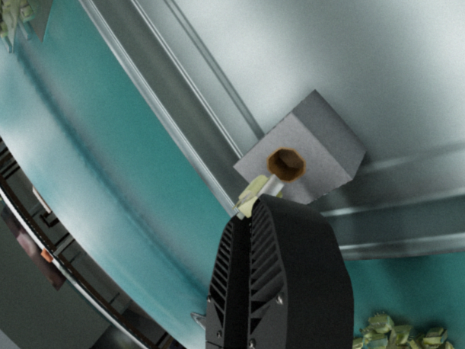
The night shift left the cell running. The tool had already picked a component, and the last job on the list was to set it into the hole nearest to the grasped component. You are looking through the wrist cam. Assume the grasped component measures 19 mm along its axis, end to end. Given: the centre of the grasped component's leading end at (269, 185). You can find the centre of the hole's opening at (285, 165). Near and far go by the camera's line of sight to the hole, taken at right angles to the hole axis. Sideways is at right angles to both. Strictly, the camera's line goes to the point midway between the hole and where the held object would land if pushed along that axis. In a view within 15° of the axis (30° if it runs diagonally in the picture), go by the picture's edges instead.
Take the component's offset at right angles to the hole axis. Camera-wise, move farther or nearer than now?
Nearer
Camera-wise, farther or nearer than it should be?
Farther
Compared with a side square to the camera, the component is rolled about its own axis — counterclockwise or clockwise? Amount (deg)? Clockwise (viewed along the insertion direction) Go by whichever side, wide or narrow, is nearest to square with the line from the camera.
clockwise, 11 degrees
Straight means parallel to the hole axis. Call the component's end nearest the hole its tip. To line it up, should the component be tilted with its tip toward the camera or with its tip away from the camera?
Tilt it 5° with its tip away from the camera.
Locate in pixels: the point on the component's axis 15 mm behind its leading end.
(250, 208)
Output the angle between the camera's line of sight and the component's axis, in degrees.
54 degrees
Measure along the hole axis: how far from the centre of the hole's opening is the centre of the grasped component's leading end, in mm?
14.6 mm
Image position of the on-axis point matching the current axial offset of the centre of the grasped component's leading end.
(270, 183)
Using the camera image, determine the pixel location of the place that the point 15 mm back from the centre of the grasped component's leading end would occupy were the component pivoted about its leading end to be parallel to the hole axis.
(251, 207)
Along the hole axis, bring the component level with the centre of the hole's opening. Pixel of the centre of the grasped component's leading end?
(284, 167)
